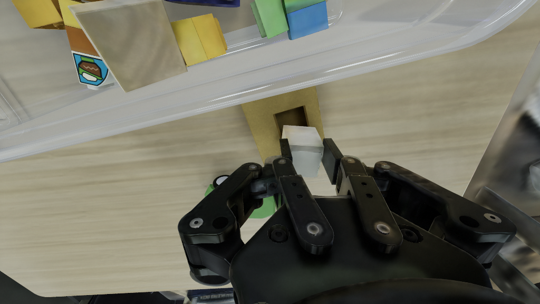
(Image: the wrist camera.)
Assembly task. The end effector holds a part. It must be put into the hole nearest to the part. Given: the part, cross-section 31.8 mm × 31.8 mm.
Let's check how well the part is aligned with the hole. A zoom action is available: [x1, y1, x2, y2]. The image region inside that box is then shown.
[240, 80, 340, 180]
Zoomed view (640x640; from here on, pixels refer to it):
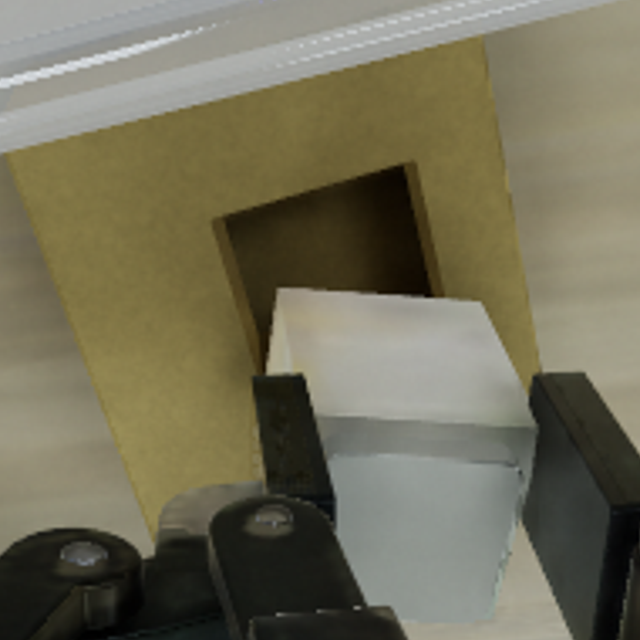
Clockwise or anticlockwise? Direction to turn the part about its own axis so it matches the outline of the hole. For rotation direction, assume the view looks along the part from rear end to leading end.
Anticlockwise
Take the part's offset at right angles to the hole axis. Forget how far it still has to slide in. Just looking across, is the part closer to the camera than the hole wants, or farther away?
farther away
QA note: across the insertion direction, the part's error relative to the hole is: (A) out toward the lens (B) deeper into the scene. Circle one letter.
B
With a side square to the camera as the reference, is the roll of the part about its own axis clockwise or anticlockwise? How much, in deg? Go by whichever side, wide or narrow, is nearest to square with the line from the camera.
Clockwise, 23°
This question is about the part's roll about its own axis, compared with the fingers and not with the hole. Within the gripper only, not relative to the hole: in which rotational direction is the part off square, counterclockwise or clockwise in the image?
Clockwise
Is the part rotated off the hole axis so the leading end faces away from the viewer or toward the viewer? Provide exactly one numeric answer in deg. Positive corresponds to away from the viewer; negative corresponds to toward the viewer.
-2
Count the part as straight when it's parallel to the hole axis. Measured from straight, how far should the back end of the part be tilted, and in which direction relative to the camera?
2°, toward the camera
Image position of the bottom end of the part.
[363, 384]
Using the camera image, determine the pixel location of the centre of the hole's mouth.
[336, 285]
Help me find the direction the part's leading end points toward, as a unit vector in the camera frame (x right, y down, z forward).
[-0.02, -0.53, 0.84]
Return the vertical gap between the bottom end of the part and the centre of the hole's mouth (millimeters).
8.8 mm
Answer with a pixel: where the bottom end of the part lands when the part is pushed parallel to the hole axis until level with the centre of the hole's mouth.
[357, 360]
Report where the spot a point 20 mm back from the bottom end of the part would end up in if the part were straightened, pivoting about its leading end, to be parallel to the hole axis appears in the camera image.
[379, 446]
